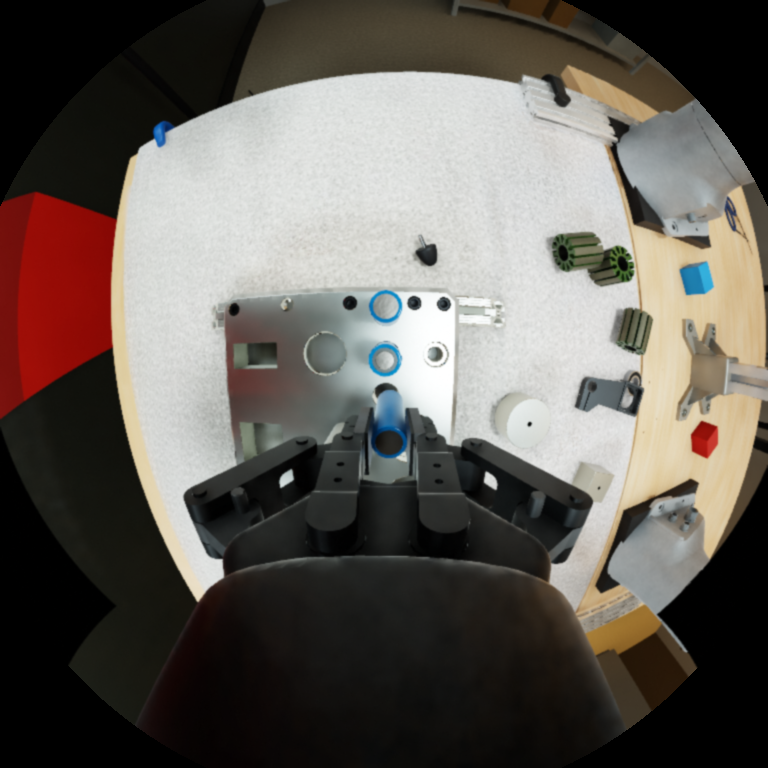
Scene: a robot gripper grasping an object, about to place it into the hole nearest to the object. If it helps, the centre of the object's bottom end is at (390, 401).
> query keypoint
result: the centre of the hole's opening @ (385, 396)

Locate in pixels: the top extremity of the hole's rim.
(385, 383)
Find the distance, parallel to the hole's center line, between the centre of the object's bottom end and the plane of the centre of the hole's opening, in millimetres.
Can't tell exactly from nearly end-on: roughly 0 to 17 mm. A look from the side would help.
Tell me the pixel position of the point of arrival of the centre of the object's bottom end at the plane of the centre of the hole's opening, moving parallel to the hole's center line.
(390, 399)
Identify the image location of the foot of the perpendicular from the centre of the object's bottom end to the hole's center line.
(385, 398)
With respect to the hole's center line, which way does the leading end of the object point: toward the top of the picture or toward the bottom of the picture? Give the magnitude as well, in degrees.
up, 6°
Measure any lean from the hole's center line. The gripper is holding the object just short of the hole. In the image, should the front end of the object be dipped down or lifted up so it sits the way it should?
down
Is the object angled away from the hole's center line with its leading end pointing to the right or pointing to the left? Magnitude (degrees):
right, 1°
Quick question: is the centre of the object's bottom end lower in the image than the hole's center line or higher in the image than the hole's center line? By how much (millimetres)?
lower, 3 mm
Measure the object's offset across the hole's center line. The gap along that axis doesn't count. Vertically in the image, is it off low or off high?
Low
